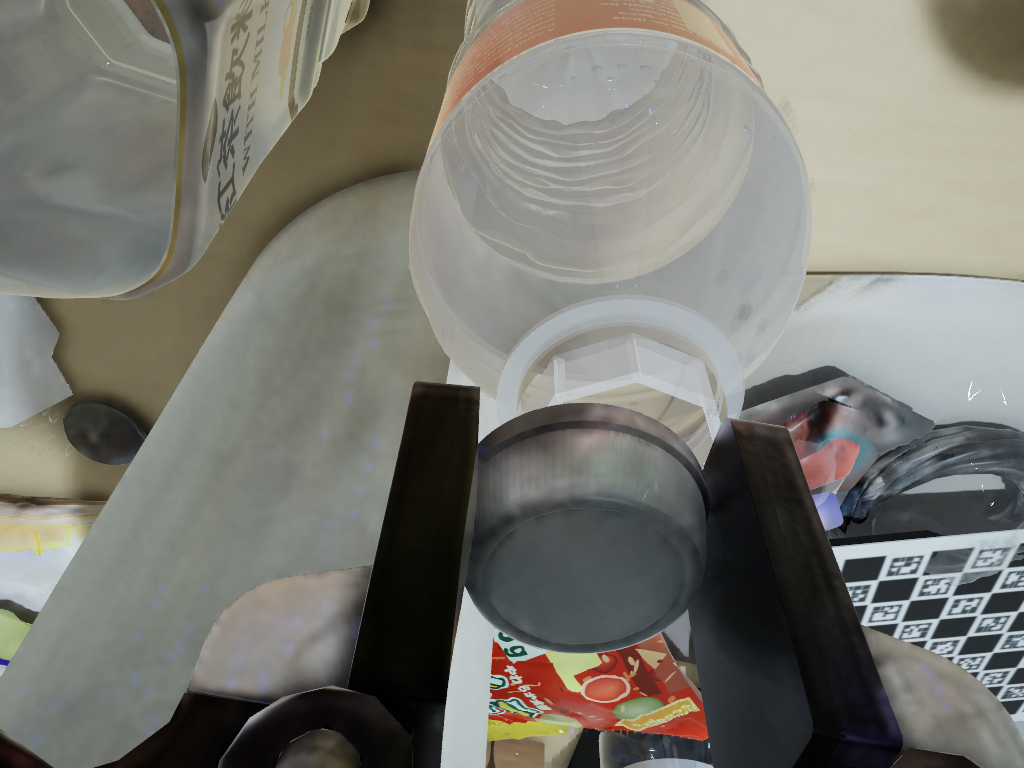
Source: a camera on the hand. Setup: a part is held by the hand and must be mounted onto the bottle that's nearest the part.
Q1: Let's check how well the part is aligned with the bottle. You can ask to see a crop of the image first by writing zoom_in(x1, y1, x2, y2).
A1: zoom_in(370, 180, 860, 670)
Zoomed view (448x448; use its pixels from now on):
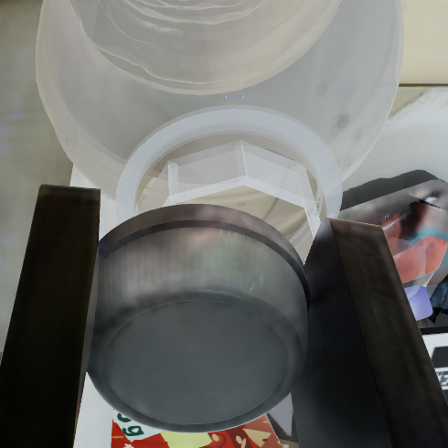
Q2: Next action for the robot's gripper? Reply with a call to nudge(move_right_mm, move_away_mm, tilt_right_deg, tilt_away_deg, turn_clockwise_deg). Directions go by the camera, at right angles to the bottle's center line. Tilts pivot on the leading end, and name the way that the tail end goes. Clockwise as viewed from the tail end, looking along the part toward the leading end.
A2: nudge(5.8, -4.0, -1, 4, 0)
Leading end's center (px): (191, 297)
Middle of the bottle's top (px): (232, 251)
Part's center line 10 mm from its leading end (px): (194, 357)
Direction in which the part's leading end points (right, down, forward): [0.03, -0.58, 0.82]
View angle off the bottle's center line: 45°
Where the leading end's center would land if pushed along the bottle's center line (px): (190, 275)
